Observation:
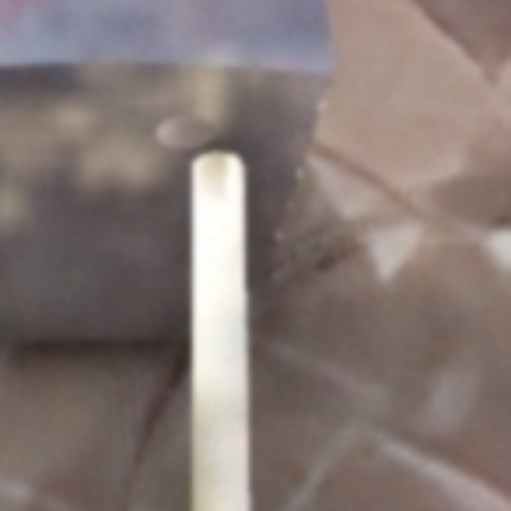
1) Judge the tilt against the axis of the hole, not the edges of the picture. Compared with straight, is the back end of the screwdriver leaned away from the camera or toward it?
Toward the camera
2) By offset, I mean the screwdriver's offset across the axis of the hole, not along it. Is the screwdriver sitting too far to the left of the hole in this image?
No
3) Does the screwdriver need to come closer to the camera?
Yes.
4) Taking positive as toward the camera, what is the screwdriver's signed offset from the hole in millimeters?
-3.6 mm
